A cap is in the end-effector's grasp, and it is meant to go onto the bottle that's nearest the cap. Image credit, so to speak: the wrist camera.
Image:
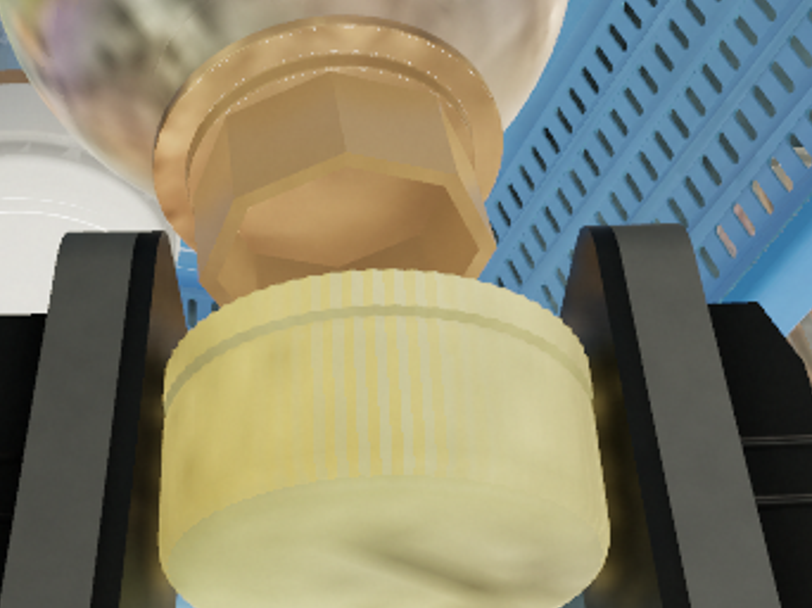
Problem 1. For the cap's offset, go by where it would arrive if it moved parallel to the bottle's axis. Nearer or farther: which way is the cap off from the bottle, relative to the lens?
Nearer
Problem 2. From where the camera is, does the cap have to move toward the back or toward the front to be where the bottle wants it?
back
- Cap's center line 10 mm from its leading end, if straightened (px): (399, 507)
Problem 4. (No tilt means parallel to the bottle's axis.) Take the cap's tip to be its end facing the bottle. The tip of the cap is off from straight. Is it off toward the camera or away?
toward
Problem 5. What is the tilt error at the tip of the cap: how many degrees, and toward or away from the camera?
7° toward the camera
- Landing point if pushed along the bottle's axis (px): (346, 225)
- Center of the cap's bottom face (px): (377, 388)
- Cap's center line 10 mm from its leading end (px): (381, 518)
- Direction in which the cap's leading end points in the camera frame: [-0.03, -0.80, 0.60]
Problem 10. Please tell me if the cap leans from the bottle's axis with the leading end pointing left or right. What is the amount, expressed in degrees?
Right, 8°
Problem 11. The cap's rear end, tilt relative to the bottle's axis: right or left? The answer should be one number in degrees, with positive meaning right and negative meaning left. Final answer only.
-8
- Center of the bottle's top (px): (350, 263)
